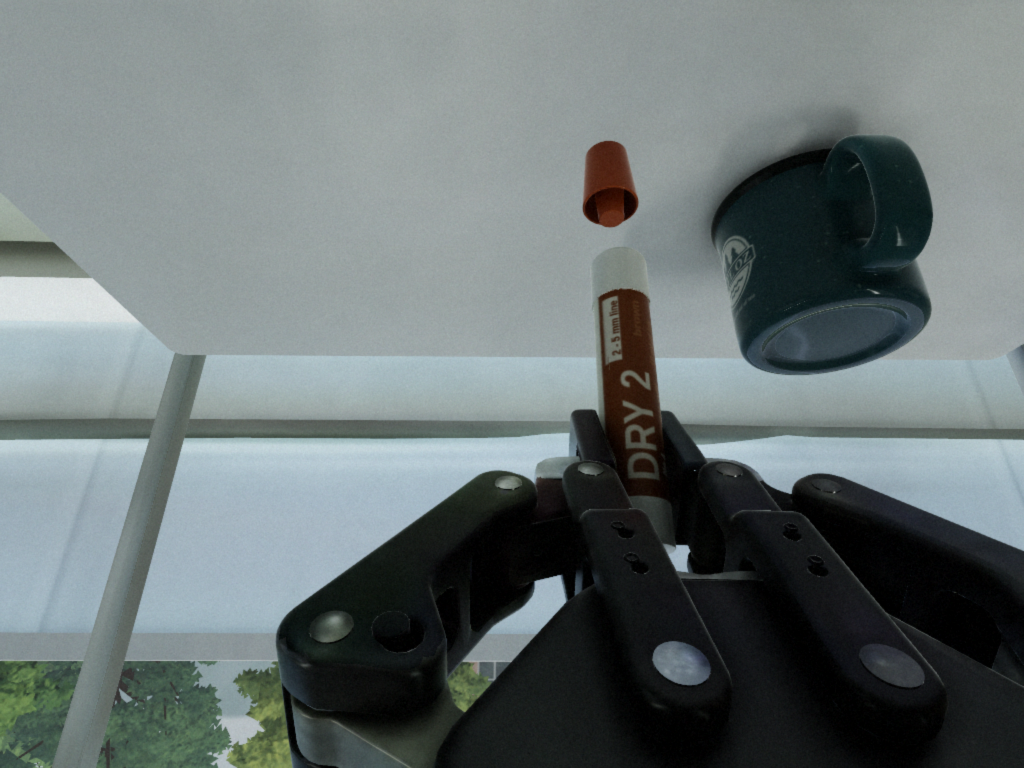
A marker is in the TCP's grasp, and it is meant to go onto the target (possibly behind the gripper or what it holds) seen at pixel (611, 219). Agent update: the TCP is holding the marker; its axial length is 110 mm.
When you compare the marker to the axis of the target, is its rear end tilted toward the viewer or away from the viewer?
toward
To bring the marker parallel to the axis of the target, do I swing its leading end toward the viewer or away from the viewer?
toward
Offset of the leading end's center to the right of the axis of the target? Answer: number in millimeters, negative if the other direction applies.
0.6
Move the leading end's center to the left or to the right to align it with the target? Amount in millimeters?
left, 0.6 mm
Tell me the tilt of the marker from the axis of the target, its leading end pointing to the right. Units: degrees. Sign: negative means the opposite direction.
0
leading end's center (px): (617, 264)
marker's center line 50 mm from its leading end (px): (629, 402)
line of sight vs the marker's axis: 49°
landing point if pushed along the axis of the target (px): (613, 219)
